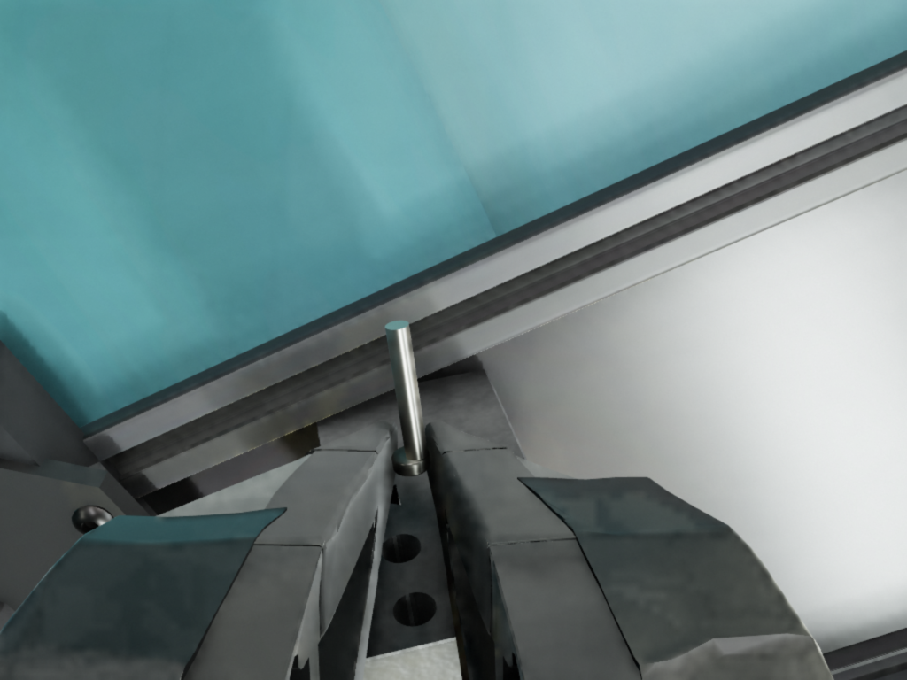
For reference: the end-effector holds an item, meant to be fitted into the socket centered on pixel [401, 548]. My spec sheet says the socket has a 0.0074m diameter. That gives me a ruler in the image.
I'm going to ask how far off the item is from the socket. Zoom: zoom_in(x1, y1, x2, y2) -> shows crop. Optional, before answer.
zoom_in(250, 300, 630, 680)
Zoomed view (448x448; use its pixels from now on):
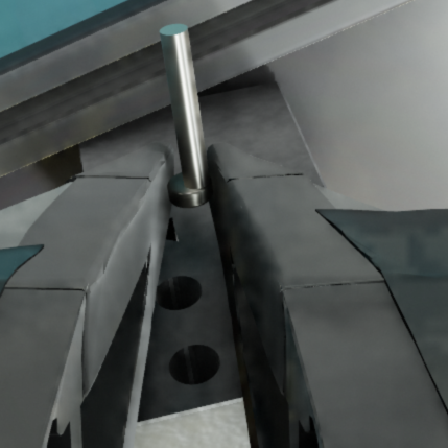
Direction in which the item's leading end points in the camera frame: [0.11, 0.91, 0.40]
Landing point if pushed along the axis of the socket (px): (202, 266)
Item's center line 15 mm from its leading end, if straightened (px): (178, 117)
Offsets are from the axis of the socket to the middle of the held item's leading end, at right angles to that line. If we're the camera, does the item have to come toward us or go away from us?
toward us
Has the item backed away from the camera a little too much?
Yes
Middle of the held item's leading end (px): (191, 197)
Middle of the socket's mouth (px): (178, 292)
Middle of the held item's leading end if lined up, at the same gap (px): (165, 222)
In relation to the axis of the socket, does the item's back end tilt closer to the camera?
No
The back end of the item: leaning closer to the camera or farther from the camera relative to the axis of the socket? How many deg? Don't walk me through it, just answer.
7° farther
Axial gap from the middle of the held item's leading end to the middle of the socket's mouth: 14 mm
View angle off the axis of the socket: 47°
